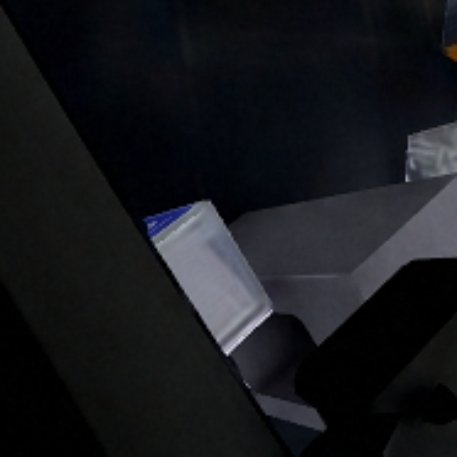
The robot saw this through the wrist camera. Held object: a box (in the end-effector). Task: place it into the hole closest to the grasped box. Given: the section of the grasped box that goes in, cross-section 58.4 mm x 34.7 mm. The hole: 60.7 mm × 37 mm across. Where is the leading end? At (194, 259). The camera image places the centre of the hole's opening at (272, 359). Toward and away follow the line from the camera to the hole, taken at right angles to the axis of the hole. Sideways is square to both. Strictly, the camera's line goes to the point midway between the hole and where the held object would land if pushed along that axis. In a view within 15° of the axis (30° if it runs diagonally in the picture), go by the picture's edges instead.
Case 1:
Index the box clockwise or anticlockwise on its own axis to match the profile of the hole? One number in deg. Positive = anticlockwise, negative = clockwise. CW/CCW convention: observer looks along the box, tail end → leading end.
0
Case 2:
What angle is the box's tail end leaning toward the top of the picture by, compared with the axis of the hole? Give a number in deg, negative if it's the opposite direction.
-3
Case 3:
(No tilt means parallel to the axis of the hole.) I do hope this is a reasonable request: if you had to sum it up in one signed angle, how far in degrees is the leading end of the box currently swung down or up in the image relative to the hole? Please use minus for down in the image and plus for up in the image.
+3°
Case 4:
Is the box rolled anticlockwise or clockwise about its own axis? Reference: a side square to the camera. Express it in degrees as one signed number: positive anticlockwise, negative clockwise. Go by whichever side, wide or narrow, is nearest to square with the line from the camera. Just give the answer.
-14
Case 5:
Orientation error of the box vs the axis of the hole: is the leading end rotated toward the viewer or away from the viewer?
Away
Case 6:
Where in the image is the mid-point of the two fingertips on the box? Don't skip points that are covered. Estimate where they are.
(144, 321)
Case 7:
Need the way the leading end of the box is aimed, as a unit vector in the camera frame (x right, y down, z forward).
[0.67, -0.51, 0.54]
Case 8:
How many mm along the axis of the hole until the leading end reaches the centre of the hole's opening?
5 mm
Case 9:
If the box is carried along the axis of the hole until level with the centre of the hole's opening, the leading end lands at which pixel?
(206, 250)
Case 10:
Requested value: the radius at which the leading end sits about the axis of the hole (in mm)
40
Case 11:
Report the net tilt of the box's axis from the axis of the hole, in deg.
6
